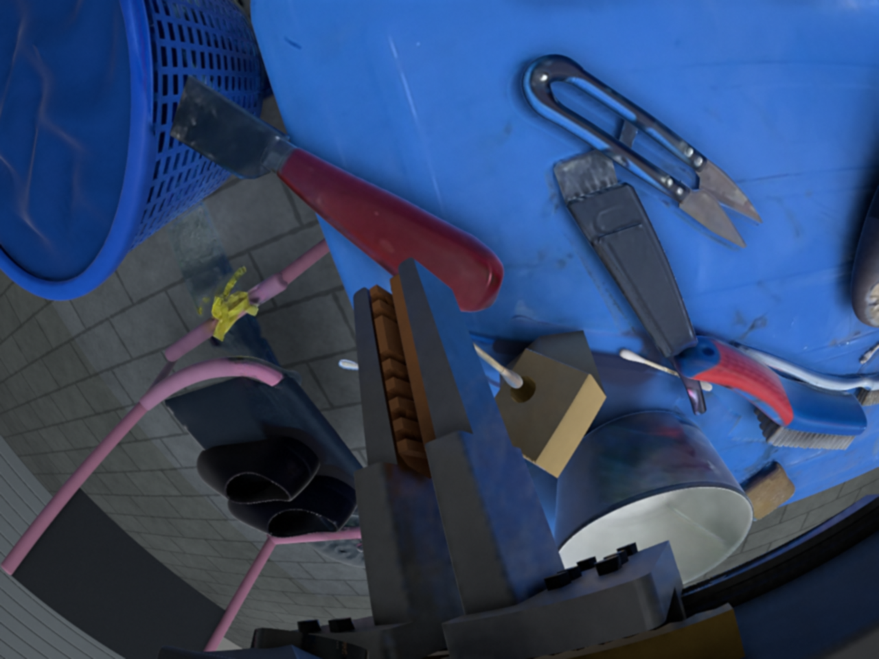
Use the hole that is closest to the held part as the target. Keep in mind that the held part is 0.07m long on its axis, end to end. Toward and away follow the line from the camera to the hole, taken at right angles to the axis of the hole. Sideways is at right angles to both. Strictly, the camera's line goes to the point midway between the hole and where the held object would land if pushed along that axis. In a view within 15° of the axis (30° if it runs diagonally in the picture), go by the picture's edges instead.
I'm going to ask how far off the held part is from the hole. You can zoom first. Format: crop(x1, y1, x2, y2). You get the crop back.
crop(470, 320, 580, 430)
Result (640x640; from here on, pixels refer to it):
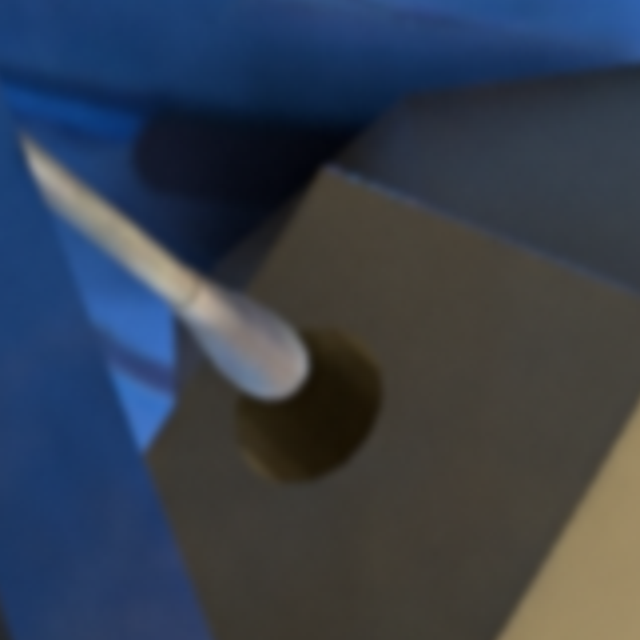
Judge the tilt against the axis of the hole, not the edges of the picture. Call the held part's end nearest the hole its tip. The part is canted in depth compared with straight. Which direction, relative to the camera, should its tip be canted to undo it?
Toward the camera
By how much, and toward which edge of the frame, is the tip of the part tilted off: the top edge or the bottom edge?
3° toward the top edge
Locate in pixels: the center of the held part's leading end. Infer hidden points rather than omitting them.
x=285, y=373
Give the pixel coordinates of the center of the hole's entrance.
x=308, y=404
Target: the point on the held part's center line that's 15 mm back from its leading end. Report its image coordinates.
x=180, y=287
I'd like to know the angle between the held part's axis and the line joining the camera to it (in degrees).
29
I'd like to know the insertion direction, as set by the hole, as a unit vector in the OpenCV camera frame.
[0.57, 0.51, 0.64]
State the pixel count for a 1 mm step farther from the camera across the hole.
12.9
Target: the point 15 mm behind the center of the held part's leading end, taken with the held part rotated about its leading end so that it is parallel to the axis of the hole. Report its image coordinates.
x=166, y=256
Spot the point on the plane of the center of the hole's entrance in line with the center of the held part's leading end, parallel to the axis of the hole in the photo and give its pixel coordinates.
x=334, y=421
